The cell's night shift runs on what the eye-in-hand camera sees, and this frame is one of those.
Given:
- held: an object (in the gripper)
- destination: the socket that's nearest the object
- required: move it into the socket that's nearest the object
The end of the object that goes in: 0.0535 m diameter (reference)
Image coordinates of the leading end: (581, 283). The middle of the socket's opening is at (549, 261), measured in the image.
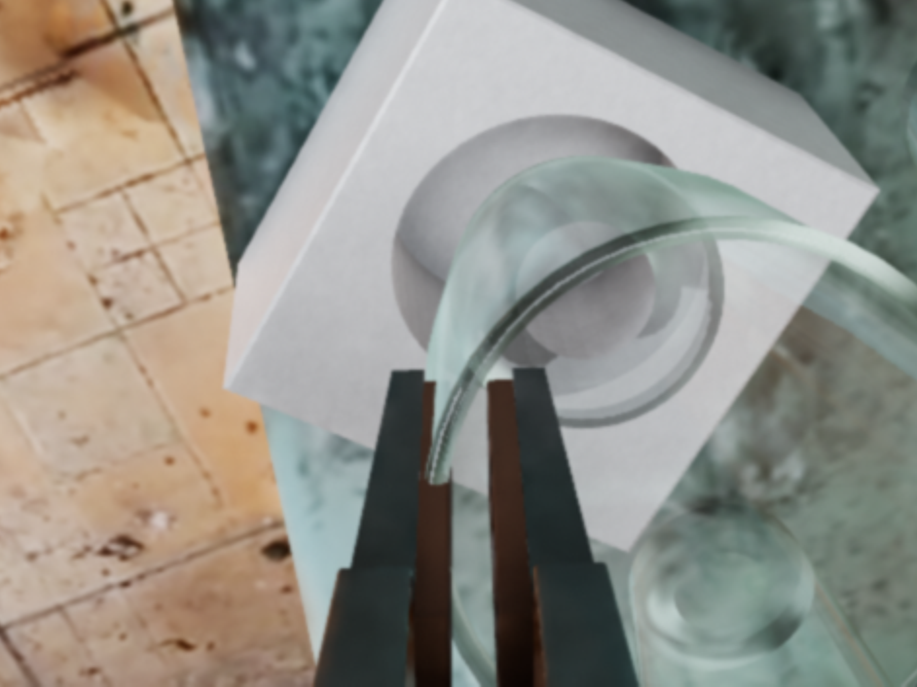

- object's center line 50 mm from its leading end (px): (631, 362)
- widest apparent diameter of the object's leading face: 260 px
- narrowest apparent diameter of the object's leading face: 251 px
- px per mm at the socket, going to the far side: 4.7
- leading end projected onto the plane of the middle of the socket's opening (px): (564, 234)
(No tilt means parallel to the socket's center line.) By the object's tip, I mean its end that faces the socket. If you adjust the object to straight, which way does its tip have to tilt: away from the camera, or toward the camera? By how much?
Toward the camera, 15.2 degrees
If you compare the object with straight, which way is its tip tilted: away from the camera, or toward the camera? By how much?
Away from the camera, 15.2 degrees
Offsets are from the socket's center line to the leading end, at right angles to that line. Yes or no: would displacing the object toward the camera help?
No
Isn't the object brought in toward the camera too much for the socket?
Yes
